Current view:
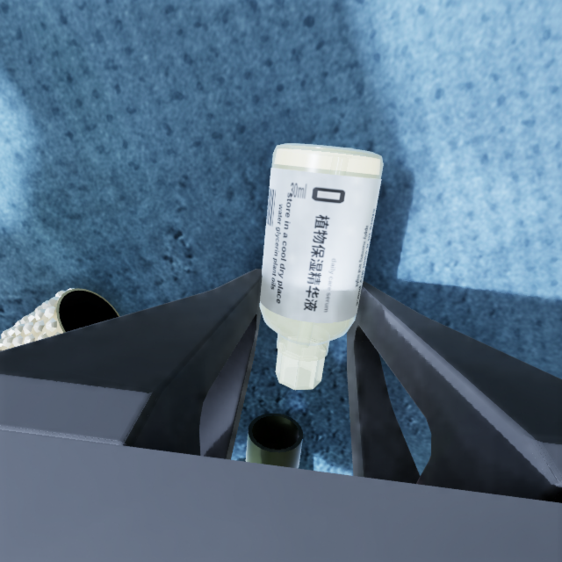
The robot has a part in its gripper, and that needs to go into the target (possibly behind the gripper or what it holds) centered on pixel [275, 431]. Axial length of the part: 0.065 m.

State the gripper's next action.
Move the part 5.0 mm to the left and 2.0 mm further from the camera. Then push it straight in.
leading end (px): (298, 376)
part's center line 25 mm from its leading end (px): (308, 299)
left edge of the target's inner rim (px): (252, 428)
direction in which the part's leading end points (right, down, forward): [-0.10, 0.95, 0.31]
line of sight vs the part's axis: 58 degrees
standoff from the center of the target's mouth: 22.8 mm
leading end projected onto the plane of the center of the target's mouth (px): (290, 437)
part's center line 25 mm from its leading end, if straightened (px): (307, 299)
